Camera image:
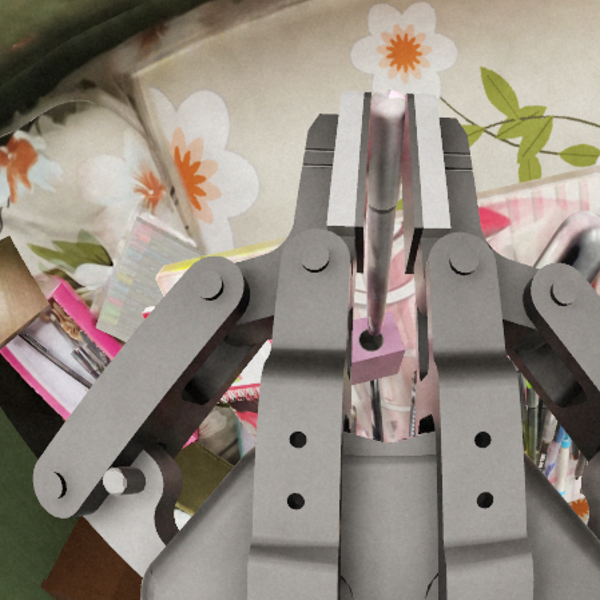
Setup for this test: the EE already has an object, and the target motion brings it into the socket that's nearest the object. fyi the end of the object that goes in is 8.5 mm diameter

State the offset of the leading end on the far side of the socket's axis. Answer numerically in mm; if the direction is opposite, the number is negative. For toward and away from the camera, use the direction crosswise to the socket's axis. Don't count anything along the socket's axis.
1.0
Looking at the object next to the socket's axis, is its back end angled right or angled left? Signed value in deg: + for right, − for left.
-1
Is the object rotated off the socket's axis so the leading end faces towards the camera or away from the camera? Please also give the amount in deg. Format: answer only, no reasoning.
4° away
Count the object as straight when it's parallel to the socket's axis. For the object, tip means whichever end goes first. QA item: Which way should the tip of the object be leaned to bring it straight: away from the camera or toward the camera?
The tip should be leaned 4° toward the camera.
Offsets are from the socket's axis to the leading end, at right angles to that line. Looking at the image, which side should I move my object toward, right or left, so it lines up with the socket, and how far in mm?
Left, 1.5 mm
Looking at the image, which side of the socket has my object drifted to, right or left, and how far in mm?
Right, 1.5 mm
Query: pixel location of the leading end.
(374, 330)
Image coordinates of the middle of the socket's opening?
(371, 339)
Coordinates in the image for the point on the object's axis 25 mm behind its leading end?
(375, 314)
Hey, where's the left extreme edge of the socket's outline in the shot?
(359, 338)
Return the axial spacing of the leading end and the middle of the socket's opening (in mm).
11.3
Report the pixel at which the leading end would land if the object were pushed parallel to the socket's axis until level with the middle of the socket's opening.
(373, 338)
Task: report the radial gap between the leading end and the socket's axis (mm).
1.8
